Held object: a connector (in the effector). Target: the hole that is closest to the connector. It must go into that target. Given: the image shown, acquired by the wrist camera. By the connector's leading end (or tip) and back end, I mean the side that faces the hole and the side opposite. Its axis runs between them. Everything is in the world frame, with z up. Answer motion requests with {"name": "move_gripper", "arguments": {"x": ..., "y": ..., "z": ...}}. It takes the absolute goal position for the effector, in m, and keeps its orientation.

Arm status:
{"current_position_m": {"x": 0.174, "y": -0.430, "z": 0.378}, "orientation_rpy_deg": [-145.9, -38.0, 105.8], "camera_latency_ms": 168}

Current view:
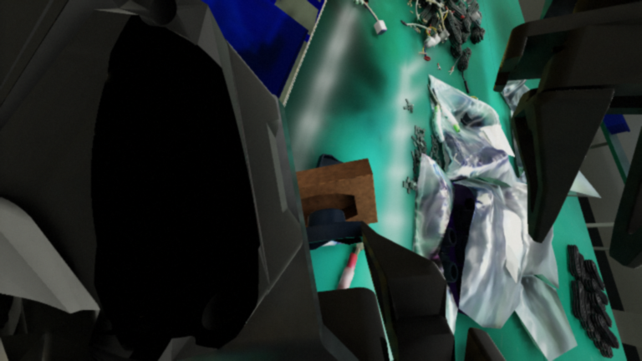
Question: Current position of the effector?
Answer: {"x": 0.174, "y": -0.430, "z": 0.378}
